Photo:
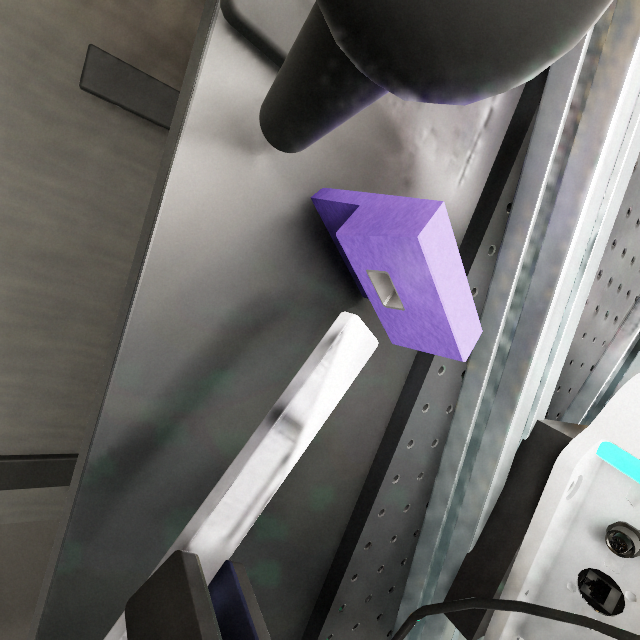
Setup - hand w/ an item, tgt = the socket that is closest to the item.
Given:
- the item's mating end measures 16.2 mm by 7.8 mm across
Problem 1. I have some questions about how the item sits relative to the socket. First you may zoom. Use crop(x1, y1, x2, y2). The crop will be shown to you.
crop(160, 240, 420, 500)
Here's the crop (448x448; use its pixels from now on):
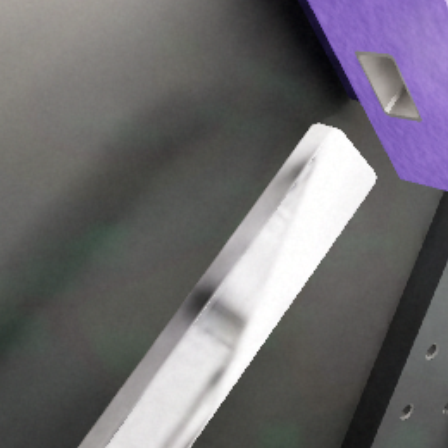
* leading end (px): [348, 145]
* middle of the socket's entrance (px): [388, 87]
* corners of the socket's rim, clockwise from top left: [357, 54], [392, 58], [419, 118], [386, 112]
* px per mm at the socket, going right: 4.8
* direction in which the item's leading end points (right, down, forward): [0.59, -0.79, 0.19]
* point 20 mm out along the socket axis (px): [337, 157]
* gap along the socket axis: 16 mm
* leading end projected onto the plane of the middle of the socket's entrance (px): [390, 88]
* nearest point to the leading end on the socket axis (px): [347, 144]
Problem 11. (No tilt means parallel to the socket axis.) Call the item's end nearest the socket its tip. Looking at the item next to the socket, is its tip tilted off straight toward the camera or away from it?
Its tip is tilted off toward the camera.
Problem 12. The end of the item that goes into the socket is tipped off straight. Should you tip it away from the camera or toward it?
away
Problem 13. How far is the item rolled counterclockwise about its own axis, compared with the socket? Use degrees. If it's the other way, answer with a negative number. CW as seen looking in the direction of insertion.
8
